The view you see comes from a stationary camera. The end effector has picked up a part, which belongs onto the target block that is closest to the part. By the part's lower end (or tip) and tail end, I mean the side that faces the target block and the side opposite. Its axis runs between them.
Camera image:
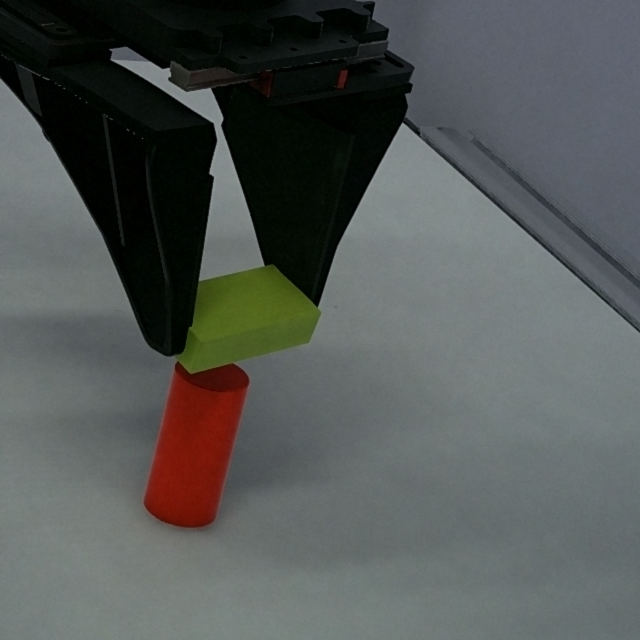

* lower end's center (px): (227, 333)
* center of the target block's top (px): (212, 372)
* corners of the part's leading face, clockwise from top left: (142, 323), (261, 294), (309, 343), (190, 374)
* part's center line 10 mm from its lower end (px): (236, 309)
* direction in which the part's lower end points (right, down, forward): [-0.32, 0.77, 0.56]
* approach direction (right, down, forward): [-0.23, 0.89, 0.40]
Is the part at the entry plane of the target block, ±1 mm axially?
no
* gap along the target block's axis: 15.3 mm
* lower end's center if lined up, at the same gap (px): (222, 329)
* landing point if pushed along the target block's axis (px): (216, 376)
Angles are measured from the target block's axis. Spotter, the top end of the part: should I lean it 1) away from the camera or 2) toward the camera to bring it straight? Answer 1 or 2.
1
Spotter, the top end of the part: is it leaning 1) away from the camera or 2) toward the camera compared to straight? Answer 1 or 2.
2
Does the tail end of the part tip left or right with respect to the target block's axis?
right
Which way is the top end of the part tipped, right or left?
It's tipped right.
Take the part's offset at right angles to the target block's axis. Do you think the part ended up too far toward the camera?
Yes
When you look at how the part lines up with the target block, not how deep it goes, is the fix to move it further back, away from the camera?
Yes
